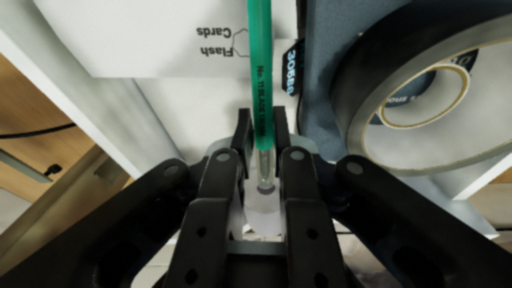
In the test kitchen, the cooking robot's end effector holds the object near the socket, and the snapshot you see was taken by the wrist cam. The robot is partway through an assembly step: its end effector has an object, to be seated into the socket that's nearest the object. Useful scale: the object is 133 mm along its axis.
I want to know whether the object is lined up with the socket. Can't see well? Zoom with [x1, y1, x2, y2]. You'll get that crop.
[210, 130, 310, 230]
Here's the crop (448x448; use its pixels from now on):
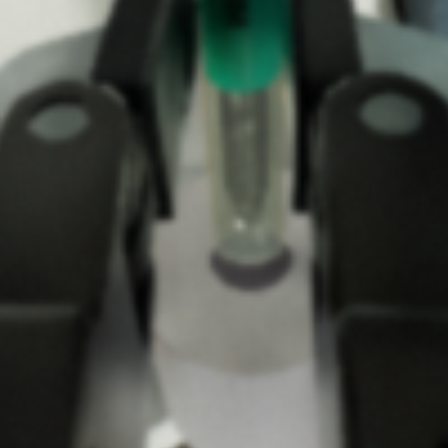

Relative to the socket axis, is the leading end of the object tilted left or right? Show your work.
Leading end at x=249, y=254
50 mm back along its center line: x=242, y=39
If it were straight, that would be at x=232, y=58
The difference has a component of 12.0 px right
At about 6.9 px/mm, that's 12.0 / 6.9 = 1.7 mm
Its back end leans asin(1.7 / 50) = 2° that way, so its leading end points left
Answer: Left

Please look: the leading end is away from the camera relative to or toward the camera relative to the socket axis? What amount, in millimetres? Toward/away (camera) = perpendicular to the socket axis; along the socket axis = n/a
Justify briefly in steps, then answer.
Leading end at x=249, y=254, socket at x=251, y=259
Gap along the axis ≈ 4.6 mm
Pushed straight in, it lands at x=250, y=268
Its miss has a component of 9.0 px toward the camera
Scale that way ≈ 4.54 px/mm
Offset = 9.0 / 4.54 = 2.0 mm
Answer: Toward, 2.0 mm

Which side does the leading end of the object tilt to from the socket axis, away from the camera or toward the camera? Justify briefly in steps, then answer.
Leading end at x=249, y=254
50 mm back along its center line: x=242, y=39
If it were straight, that would be at x=232, y=58
The difference has a component of 18.6 px away from the camera
At about 4.6 px/mm, that's 18.6 / 4.6 = 4.0 mm
Its back end leans asin(4.0 / 50) = 5° that way, so its leading end points toward the camera
Answer: Toward

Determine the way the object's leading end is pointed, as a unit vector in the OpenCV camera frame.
[0.06, 0.79, 0.62]

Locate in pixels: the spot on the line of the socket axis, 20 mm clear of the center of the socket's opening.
x=245, y=195
